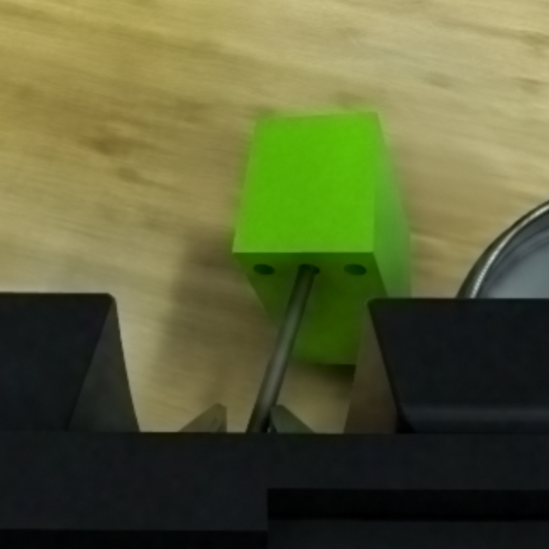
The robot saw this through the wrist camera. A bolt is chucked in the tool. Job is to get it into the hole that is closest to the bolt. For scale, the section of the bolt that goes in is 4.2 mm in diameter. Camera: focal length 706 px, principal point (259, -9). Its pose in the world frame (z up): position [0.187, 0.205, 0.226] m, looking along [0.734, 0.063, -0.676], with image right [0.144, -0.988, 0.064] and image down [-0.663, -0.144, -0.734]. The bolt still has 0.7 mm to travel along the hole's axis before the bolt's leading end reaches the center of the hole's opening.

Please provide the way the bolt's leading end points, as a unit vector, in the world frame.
[0.97, -0.19, -0.14]
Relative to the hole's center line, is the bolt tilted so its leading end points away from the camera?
yes
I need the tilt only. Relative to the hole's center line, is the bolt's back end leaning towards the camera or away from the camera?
towards
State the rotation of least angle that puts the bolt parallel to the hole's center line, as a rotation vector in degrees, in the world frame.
[0, -8, 11]
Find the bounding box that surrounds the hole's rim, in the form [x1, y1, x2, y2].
[297, 263, 319, 275]
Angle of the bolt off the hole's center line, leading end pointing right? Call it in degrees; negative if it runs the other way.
10
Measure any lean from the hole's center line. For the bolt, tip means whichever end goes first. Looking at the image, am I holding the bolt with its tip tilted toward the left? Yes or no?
No
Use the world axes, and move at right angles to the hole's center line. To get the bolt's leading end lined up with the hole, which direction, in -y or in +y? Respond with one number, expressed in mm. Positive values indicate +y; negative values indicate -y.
-0.3
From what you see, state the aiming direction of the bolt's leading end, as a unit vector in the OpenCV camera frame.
[0.32, -0.51, 0.80]
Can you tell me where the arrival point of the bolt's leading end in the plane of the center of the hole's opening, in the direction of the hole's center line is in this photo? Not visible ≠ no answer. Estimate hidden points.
(307, 268)
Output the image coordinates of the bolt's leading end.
(307, 271)
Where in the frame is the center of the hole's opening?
(308, 269)
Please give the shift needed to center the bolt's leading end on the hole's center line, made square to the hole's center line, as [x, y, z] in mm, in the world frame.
[0.0, -0.3, -0.3]
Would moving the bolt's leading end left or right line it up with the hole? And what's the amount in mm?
right, 0.3 mm
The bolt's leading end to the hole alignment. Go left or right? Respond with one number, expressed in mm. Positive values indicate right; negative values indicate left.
0.3
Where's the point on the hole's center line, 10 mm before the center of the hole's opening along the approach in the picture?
(304, 309)
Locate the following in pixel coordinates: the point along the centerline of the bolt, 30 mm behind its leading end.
(270, 389)
